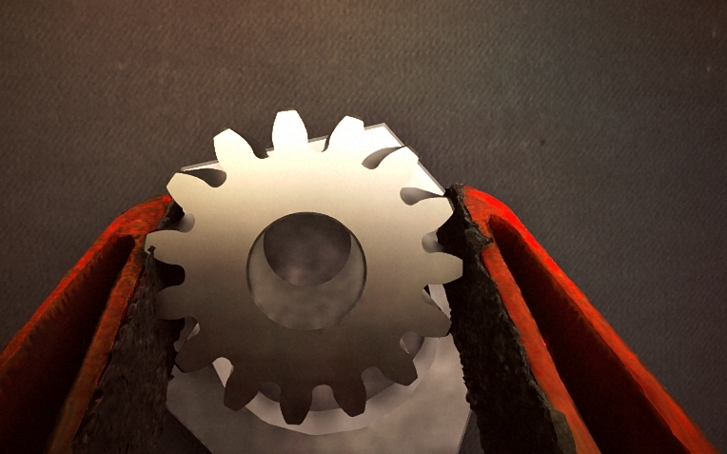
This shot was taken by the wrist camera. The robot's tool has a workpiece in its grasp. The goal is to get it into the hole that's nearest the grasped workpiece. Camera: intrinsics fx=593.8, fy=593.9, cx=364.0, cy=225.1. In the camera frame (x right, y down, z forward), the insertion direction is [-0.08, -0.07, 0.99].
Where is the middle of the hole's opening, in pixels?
(324, 317)
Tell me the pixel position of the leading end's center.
(307, 243)
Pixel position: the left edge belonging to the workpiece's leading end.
(181, 244)
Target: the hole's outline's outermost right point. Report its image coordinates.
(443, 315)
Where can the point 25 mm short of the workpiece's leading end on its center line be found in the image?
(307, 271)
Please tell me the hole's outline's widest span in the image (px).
240 px
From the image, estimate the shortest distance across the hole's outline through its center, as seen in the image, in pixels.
234 px
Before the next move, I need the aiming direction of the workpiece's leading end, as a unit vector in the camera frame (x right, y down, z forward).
[-0.09, -0.12, 0.99]
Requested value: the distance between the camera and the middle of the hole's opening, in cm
11.0 cm
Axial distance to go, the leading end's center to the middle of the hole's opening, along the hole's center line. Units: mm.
Hard to tell when looking along the axis: probably 0 to 12 mm. A side view would settle it.
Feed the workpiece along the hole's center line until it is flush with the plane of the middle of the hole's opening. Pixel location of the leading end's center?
(307, 240)
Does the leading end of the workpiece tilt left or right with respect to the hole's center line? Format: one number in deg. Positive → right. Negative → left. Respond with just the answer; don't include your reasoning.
-1
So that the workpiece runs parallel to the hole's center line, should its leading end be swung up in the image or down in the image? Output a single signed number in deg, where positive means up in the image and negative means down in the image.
-3
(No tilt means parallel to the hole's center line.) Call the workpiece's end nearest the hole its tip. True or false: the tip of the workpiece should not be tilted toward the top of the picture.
True
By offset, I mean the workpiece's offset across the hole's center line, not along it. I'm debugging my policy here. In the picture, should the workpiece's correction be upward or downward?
Downward
